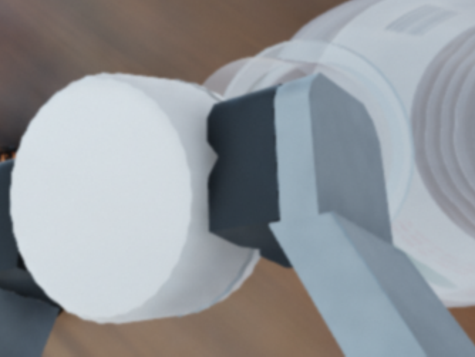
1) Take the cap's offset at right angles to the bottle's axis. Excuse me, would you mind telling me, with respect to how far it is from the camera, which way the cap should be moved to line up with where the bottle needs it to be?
Nearer the camera
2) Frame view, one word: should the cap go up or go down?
up
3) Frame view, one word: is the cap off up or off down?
down
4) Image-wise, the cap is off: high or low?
Low
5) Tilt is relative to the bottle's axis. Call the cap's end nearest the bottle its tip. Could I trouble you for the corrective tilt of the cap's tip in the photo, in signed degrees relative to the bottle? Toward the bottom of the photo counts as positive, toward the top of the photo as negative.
-3°
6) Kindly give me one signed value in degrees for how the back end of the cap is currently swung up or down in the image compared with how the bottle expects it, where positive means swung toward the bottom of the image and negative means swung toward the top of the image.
-3°
